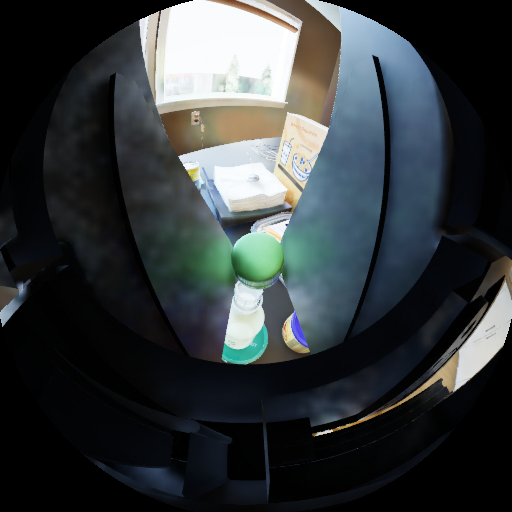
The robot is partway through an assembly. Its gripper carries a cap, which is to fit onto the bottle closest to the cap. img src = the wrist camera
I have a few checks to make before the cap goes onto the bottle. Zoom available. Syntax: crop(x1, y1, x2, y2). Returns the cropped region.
crop(210, 230, 320, 340)
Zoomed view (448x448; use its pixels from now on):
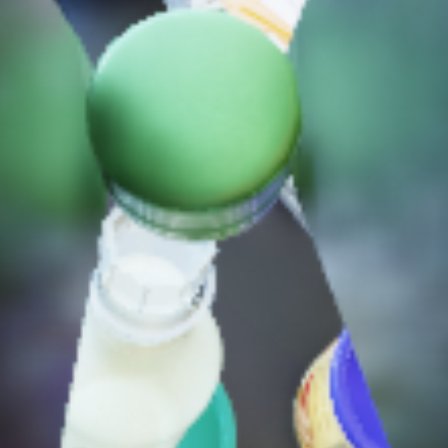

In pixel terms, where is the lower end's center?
(195, 148)

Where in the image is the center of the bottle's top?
(160, 235)

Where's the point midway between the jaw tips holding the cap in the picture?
(184, 109)

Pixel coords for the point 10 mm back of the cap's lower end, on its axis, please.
(194, 122)

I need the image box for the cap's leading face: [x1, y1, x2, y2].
[100, 60, 291, 242]

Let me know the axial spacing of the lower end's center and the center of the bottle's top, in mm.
37

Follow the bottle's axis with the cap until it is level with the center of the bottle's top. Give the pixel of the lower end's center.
(162, 264)

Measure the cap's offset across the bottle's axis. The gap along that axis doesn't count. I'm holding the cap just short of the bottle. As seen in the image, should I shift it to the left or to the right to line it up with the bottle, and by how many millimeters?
To the left, 2 mm

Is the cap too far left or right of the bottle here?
right

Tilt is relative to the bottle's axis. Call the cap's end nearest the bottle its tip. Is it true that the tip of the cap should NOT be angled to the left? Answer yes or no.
no

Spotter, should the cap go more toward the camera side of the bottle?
No

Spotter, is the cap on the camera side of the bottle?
Yes

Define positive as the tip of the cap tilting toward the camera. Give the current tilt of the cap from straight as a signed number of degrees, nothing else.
-18.2
